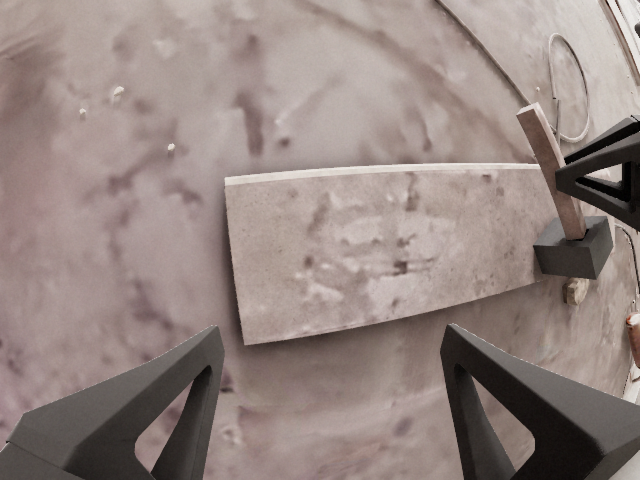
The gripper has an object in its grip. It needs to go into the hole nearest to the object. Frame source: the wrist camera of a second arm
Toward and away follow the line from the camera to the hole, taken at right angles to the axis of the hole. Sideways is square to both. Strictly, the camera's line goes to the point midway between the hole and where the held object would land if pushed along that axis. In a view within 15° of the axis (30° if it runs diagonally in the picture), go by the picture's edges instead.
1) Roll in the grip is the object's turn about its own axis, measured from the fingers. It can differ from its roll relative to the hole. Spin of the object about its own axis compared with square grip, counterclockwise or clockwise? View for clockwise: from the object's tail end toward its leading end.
clockwise

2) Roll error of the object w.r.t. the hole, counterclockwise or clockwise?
counterclockwise

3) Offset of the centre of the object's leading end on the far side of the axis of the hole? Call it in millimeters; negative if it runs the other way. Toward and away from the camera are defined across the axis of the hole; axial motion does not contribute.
-2.1
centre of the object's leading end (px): (577, 233)
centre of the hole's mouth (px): (577, 234)
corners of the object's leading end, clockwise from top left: (570, 229), (586, 227), (583, 238), (566, 240)
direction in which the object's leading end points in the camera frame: [0.55, 0.81, 0.19]
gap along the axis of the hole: 1.9 mm
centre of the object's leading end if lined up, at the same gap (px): (577, 232)
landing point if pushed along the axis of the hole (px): (577, 235)
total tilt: 1 degree
